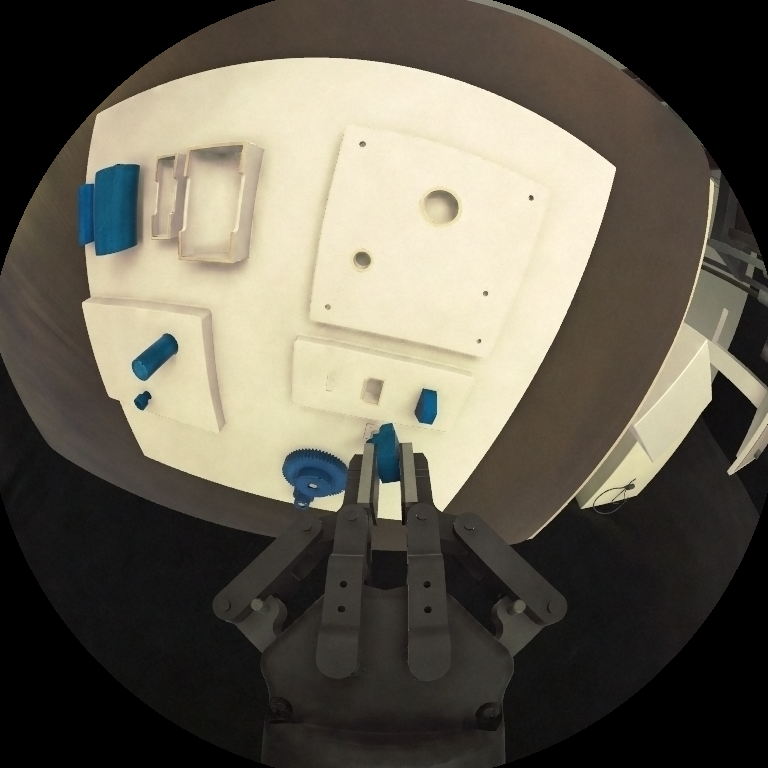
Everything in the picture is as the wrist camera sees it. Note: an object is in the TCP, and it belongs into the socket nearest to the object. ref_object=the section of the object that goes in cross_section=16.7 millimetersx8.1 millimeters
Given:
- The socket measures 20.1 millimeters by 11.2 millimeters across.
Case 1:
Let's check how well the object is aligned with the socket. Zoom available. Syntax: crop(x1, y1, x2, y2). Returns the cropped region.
crop(350, 330, 500, 480)
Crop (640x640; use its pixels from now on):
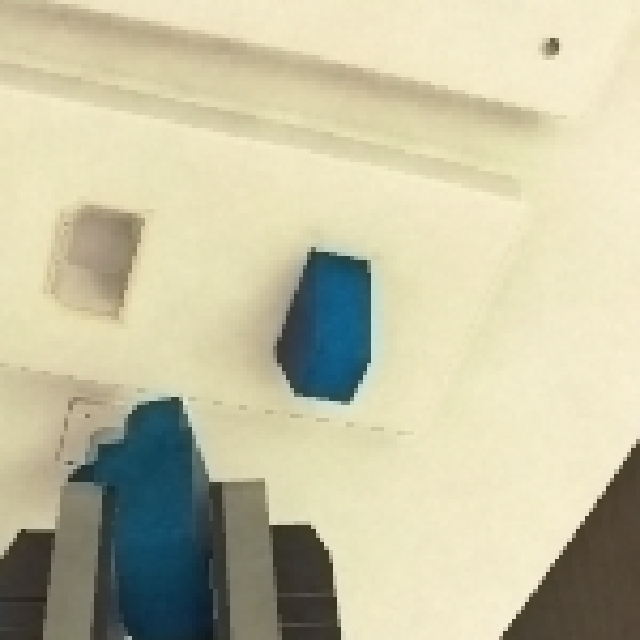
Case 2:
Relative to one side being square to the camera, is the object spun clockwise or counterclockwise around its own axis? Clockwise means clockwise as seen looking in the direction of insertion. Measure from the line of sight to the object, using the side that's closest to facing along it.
Counterclockwise
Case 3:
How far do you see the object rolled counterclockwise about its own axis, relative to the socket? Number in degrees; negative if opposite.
+27.6
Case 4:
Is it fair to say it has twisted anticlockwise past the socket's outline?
Yes
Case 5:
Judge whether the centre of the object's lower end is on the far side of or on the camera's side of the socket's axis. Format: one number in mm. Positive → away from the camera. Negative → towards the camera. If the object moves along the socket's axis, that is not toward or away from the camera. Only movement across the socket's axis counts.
+4.8
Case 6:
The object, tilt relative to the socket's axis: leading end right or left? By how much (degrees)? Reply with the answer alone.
Right, 0.9°
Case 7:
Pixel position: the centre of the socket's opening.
x=95, y=262
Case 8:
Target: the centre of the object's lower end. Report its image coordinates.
x=166, y=446
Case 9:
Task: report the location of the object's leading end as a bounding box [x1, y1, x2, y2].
[126, 396, 209, 490]
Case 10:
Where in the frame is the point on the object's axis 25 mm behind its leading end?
x=164, y=592
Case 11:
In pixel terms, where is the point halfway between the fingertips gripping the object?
x=167, y=574
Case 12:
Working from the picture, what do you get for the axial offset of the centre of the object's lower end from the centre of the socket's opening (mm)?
34.0 mm
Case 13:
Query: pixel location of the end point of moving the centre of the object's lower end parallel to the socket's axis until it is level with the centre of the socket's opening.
x=166, y=290
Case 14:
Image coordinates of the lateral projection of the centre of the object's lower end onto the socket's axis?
x=83, y=417
